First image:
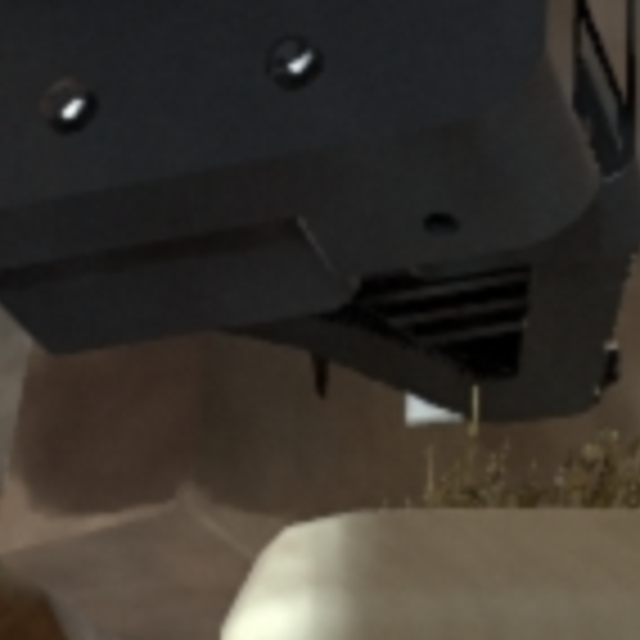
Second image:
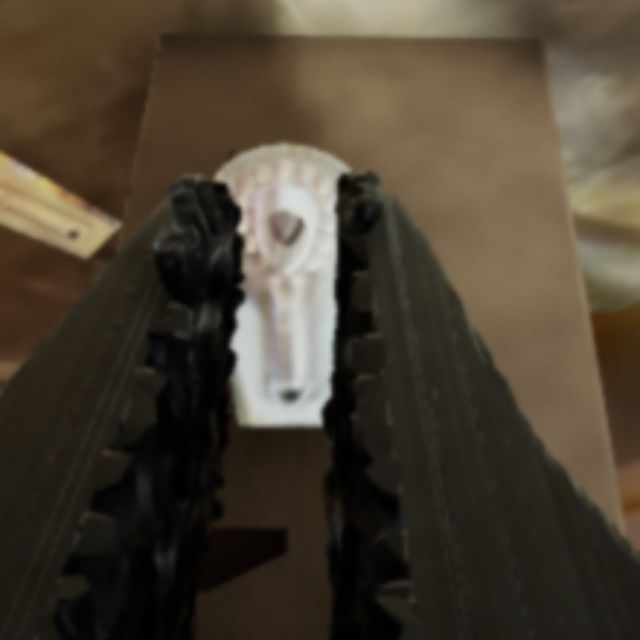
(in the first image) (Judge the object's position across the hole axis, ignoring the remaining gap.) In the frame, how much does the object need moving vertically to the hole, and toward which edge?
9.1 mm, toward the top edge
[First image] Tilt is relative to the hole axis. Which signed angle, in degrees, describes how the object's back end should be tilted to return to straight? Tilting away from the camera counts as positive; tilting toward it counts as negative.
-5.1°
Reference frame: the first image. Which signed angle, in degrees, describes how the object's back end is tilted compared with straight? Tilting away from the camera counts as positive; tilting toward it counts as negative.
+5.1°
